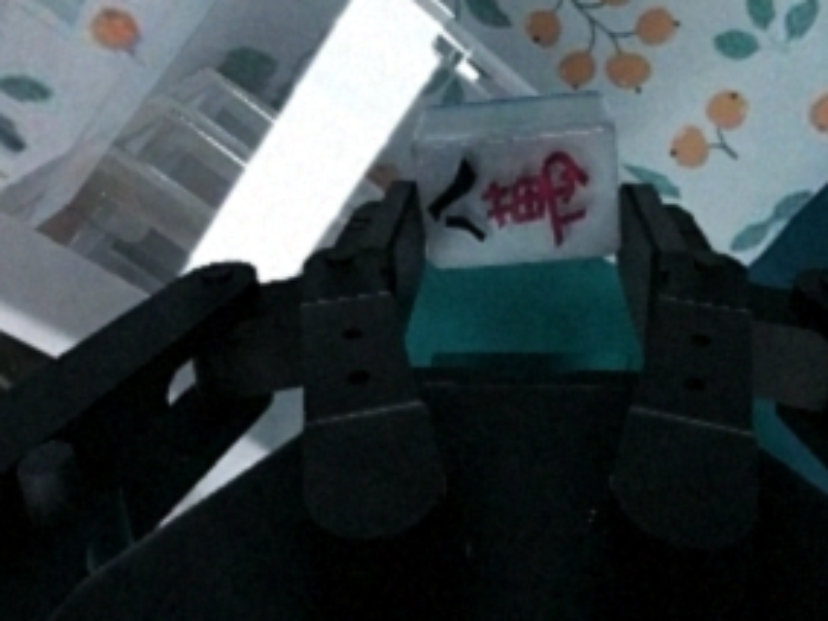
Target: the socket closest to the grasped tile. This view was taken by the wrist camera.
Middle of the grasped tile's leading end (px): [525, 241]
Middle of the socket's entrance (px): [537, 387]
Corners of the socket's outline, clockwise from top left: [432, 352], [631, 352], [660, 428], [425, 430]
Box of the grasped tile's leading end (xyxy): [432, 212, 620, 273]
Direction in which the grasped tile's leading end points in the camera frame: [0.11, 0.91, 0.40]
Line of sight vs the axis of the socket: 52°
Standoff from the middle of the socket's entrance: 2.57 cm
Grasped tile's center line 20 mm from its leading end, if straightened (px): [528, 163]
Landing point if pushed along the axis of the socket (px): [521, 332]
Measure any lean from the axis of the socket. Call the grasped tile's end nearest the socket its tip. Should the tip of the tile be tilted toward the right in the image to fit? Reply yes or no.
no
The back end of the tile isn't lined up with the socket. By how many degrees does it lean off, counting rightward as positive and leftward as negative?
-7°
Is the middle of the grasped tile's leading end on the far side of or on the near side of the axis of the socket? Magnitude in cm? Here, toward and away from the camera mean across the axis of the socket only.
2.09 cm to the far side
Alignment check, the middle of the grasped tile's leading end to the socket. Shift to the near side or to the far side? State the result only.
Near side
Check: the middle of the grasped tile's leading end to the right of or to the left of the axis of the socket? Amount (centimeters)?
0.46 cm left
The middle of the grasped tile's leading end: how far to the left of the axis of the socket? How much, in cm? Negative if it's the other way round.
+0.46
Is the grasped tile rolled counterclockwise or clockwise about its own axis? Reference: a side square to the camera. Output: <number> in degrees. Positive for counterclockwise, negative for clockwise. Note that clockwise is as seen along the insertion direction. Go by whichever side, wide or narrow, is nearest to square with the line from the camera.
-3
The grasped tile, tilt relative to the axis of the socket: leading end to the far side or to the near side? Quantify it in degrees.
5° to the far side
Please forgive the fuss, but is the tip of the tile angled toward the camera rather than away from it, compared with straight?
No
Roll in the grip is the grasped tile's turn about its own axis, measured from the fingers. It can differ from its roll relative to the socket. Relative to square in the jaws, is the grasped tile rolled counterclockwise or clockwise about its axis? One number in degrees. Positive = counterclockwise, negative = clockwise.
0
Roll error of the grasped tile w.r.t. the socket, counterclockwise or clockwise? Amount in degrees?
4° clockwise
